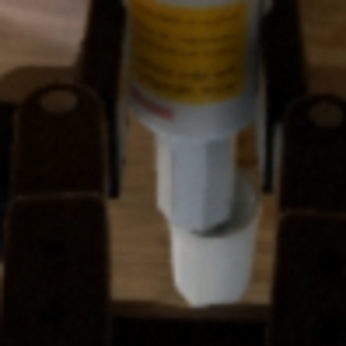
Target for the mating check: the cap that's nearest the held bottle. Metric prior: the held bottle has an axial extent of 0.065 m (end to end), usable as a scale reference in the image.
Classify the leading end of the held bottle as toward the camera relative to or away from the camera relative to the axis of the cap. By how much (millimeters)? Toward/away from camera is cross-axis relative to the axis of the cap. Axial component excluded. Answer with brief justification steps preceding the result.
Leading end at (196, 200), cap at (213, 196)
Gap along the axis ≈ 8.5 mm
Pushed straight in, it lands at (195, 225)
Its miss has a component of 30.0 px toward the camera
Scale that way ≈ 4.26 px/mm
Offset = 30.0 / 4.26 = 7.0 mm
Answer: 7.0 mm toward

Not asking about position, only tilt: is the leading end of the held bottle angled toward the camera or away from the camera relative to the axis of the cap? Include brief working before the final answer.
Leading end at (196, 200)
30 mm back along its center line: (196, 89)
If it were straight, that would be at (196, 100)
The difference has a component of 12.2 px away from the camera
At about 4.4 px/mm, that's 12.2 / 4.4 = 2.8 mm
Its tail end leans asin(2.8 / 30) = 5° that way, so its leading end points toward the camera
Answer: Toward

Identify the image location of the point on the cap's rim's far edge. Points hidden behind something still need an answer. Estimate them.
(213, 162)

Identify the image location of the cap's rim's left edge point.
(173, 195)

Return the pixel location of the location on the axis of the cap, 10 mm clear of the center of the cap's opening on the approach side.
(214, 166)

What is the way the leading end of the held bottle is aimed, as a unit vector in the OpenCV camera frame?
[0.00, 0.81, 0.58]

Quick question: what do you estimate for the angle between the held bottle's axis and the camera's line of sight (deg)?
40

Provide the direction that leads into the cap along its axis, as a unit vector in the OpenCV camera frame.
[0.00, 0.76, 0.65]
